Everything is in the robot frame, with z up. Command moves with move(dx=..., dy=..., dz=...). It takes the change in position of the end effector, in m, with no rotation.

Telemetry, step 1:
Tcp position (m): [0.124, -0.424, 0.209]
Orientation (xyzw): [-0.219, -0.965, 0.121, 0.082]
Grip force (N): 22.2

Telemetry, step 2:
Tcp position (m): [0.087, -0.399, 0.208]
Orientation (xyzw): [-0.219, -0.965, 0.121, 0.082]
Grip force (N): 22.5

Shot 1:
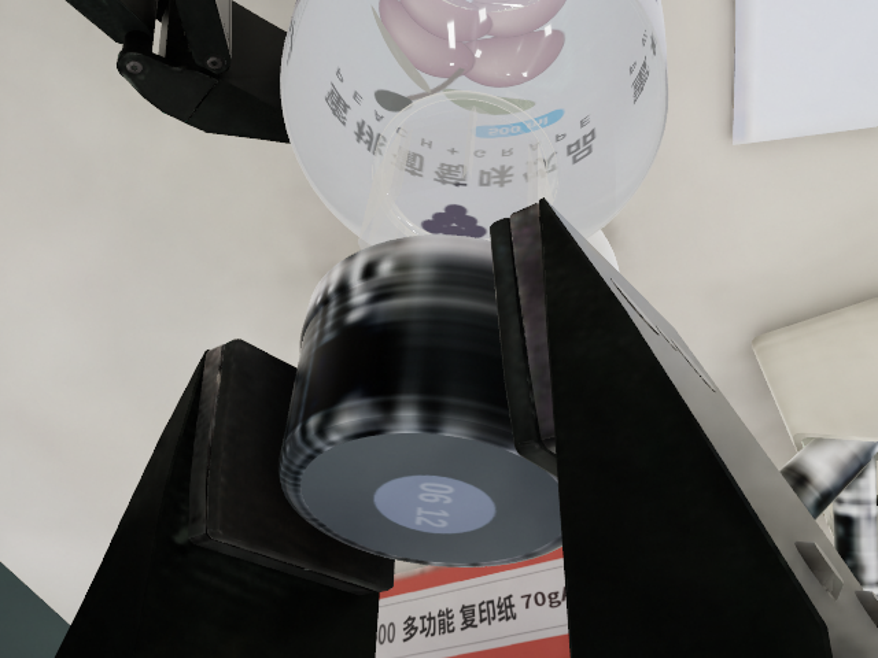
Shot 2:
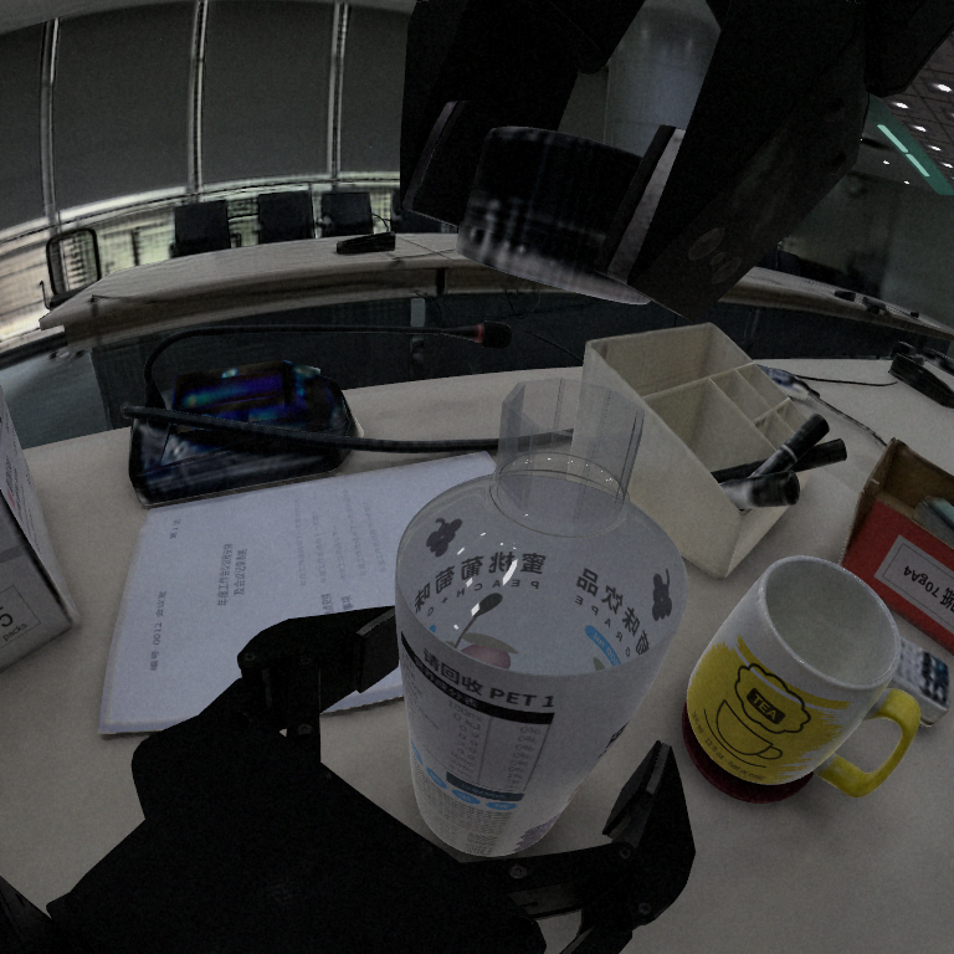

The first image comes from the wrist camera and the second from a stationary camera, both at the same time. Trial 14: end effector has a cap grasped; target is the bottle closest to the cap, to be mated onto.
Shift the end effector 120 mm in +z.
move(dx=0.000, dy=0.000, dz=0.120)

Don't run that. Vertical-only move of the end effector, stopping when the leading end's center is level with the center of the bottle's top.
move(dx=0.000, dy=0.000, dz=-0.023)
